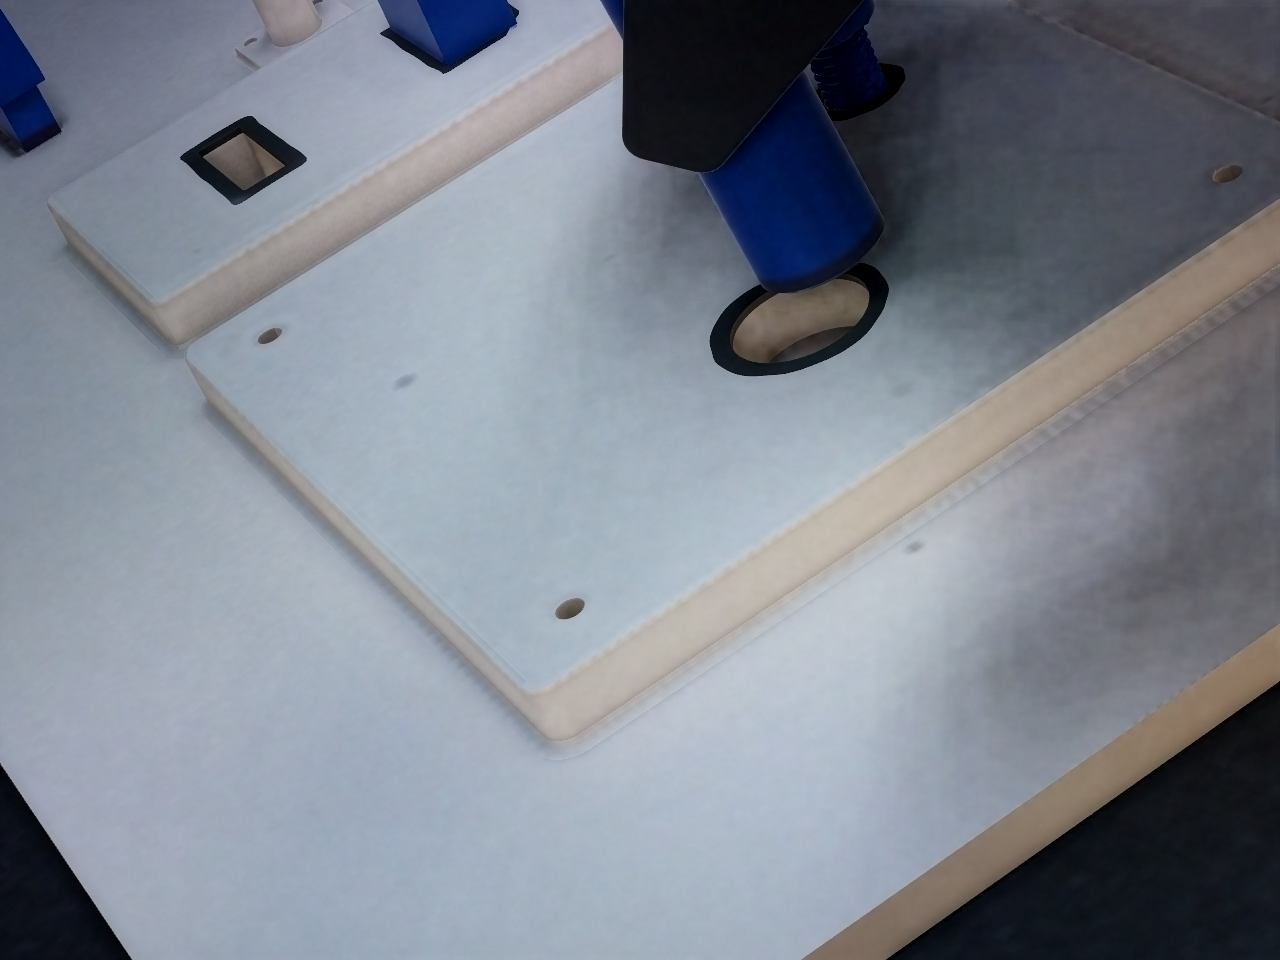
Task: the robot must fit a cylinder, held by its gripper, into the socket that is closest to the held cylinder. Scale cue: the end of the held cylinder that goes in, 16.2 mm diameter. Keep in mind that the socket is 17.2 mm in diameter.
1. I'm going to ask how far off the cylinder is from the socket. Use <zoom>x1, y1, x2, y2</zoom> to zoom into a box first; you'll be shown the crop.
<zoom>690, 0, 1090, 400</zoom>
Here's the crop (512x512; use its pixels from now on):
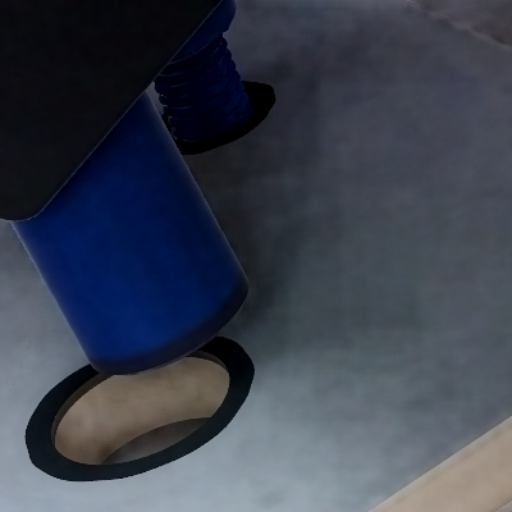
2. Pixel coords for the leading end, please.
(171, 325)
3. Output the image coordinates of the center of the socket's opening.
(140, 406)
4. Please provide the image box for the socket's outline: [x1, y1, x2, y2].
[50, 348, 229, 464]
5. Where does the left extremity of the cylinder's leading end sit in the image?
(92, 367)
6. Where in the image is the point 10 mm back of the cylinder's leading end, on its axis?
(121, 236)
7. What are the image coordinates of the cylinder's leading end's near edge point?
(185, 359)
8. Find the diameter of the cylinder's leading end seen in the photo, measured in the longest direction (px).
178 px
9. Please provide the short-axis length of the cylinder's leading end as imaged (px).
73 px
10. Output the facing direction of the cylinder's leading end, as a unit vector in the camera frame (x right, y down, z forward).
[0.47, 0.77, 0.44]
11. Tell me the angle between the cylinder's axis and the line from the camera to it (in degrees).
66°
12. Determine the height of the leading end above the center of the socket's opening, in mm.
4.5 mm
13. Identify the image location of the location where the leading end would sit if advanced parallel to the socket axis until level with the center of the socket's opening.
(187, 364)
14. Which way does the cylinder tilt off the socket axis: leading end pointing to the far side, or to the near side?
Near side
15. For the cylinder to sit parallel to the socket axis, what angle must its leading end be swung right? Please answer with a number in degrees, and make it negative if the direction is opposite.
-6
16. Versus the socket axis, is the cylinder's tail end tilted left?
Yes
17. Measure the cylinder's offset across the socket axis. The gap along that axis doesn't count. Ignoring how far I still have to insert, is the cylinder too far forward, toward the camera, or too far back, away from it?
It's too far back.
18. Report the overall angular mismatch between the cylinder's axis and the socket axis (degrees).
8°
